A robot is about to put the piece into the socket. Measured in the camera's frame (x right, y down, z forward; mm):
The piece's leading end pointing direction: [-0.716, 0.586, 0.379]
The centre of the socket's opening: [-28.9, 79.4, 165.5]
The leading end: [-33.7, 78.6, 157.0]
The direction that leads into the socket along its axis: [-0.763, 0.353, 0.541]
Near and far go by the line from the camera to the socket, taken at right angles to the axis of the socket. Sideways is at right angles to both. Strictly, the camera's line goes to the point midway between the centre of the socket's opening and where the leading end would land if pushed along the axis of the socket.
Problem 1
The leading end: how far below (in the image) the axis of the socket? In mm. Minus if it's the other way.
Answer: 2.3
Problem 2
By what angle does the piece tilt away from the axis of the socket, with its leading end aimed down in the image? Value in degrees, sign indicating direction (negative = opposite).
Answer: 17
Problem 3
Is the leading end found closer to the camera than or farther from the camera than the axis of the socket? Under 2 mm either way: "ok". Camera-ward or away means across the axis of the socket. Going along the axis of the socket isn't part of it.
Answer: Closer
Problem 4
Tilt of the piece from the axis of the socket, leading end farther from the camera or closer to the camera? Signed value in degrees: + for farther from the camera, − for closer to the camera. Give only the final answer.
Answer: -2
